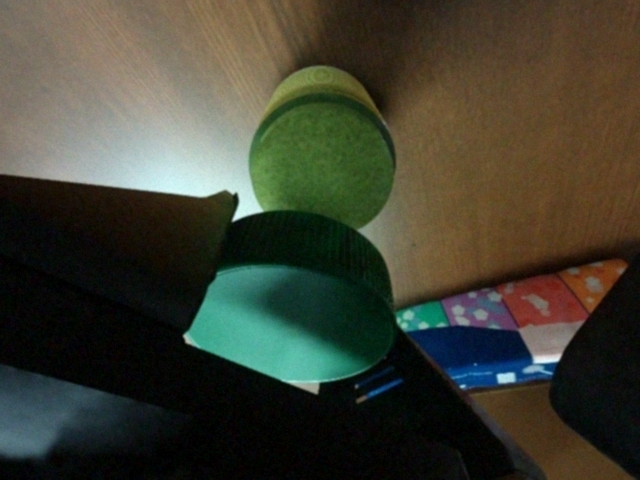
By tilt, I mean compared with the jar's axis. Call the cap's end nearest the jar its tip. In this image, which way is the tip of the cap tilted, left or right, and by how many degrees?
Right, 3.1 degrees
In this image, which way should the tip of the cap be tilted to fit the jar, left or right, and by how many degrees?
Left, 3.1 degrees
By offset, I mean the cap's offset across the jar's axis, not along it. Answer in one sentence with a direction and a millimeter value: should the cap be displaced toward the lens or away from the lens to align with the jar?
It should be displaced 20.1 mm toward the lens.
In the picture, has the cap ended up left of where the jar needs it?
Yes
